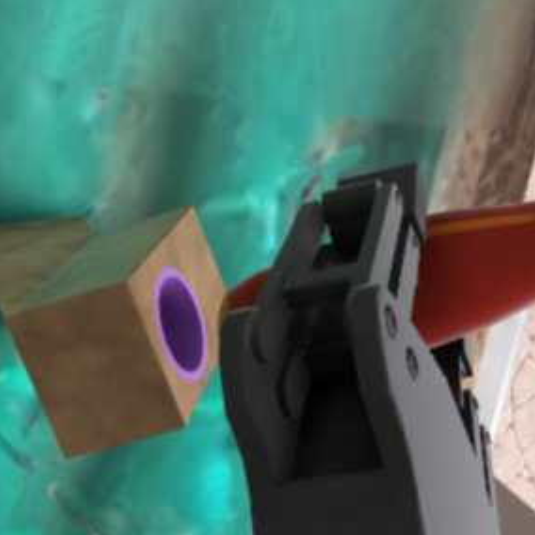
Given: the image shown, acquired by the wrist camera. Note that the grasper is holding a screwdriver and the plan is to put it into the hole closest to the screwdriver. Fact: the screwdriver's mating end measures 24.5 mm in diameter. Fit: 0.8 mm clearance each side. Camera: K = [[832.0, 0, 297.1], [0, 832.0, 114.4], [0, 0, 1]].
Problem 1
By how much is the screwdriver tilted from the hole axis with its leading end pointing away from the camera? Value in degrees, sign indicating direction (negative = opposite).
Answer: -2
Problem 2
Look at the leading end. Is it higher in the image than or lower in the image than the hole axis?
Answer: Lower
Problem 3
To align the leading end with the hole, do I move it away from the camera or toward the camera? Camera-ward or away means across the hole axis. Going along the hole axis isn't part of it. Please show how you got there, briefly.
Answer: Leading end at [224, 336], hole at [181, 323]
Gap along the axis ≈ 22.8 mm
Pushed straight in, it lands at [135, 361]
Its miss has a component of 53.4 px toward the camera
Scale that way ≈ 1.71 px/mm
Offset = 53.4 / 1.71 = 31.2 mm
Final answer: Away
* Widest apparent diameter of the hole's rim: 99 px
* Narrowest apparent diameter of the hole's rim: 39 px
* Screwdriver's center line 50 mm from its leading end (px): [435, 277]
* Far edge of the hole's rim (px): [199, 318]
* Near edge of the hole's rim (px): [161, 328]
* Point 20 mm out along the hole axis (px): [249, 303]
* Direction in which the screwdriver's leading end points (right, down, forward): [-0.93, 0.31, 0.18]
